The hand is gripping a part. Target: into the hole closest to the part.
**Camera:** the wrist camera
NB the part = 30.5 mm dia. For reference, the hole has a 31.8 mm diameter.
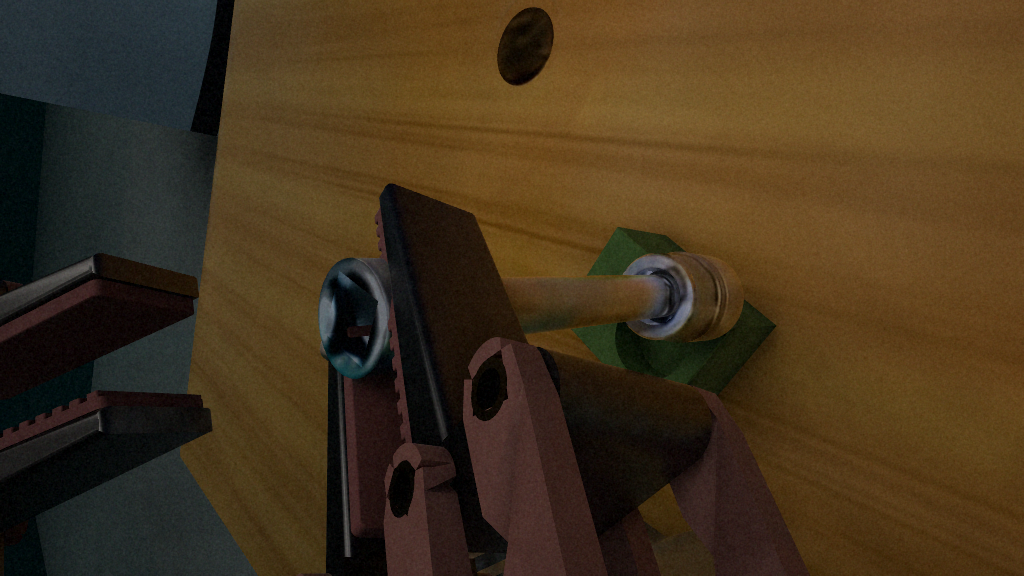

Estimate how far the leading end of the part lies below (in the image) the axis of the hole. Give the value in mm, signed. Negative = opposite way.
-15.3
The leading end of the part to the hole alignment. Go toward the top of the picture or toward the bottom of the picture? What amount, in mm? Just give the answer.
15.3 mm down
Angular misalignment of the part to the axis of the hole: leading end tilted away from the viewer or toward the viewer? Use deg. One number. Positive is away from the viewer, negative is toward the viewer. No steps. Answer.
3.4
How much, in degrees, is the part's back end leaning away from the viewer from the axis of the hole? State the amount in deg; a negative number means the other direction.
-3.4
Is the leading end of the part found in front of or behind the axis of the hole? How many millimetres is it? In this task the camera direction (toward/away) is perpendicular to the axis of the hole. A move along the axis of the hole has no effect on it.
24.9 mm in front
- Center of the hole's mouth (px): (648, 339)
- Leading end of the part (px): (702, 297)
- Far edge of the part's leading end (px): (663, 299)
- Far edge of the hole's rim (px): (615, 339)
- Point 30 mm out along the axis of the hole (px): (603, 342)
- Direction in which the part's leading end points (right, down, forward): [0.67, 0.03, 0.75]
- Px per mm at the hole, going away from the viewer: 2.2
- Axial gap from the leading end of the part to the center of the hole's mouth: 3.8 mm
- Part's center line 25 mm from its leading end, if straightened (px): (665, 296)
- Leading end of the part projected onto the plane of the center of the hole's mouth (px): (707, 298)
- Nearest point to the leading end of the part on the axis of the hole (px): (643, 339)
